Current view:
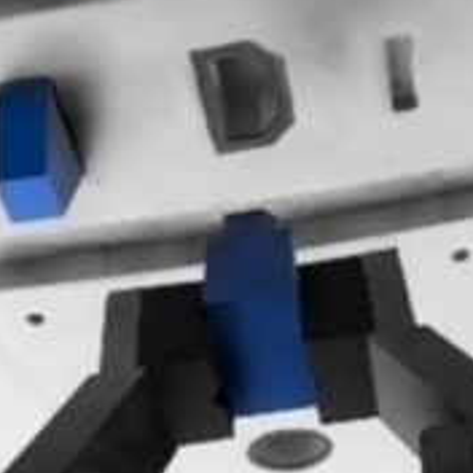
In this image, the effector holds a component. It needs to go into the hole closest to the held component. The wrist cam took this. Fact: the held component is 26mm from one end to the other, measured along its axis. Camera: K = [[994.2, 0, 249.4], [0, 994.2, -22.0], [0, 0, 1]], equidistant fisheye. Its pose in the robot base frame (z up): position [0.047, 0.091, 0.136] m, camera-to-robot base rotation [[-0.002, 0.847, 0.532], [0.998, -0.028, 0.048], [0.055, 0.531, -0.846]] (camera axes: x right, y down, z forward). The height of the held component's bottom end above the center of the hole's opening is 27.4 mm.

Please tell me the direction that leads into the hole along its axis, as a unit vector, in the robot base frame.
[0.00, 0.00, -1.00]
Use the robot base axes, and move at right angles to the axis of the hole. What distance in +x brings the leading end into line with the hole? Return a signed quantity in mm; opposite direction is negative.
-9.4
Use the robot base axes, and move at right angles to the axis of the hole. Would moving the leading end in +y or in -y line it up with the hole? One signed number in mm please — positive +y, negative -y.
-0.6
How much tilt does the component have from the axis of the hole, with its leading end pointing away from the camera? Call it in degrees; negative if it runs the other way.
15
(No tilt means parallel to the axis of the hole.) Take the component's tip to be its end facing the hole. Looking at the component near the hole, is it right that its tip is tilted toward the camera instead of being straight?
No
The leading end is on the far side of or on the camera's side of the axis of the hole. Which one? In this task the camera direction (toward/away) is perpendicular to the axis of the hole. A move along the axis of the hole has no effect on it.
Far side
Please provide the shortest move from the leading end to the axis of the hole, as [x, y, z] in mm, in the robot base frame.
[-9.4, -0.6, 0.0]
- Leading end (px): [259, 253]
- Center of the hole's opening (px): [245, 98]
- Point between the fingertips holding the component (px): [259, 295]
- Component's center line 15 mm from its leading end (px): [261, 310]
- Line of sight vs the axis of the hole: 39°
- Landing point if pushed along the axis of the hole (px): [249, 139]
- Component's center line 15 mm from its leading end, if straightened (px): [265, 328]
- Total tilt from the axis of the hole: 15°
